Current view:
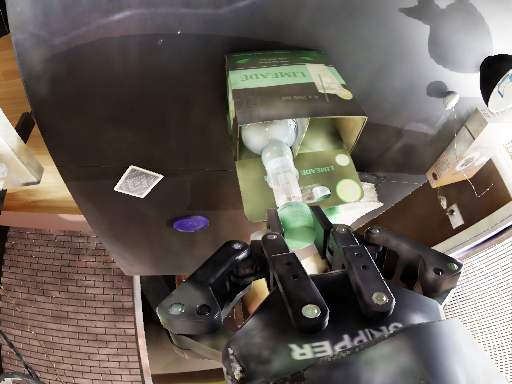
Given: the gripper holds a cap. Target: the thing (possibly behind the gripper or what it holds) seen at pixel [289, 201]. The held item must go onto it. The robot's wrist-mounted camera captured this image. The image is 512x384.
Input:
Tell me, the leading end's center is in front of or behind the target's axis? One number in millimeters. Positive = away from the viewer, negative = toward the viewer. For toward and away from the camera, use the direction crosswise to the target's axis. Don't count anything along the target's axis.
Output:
-2

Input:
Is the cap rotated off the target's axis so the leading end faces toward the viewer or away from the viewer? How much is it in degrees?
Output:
Away, 23 deg

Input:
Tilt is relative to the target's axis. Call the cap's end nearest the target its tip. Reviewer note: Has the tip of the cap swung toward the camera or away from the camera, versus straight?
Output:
The tip has swung 23° away from the camera.

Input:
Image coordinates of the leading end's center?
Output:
(292, 214)

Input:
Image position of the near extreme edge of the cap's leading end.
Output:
(289, 201)

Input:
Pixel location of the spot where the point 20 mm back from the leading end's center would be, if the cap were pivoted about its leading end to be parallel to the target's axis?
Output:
(299, 240)

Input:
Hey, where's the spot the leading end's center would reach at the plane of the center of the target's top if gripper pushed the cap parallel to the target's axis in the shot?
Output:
(288, 200)
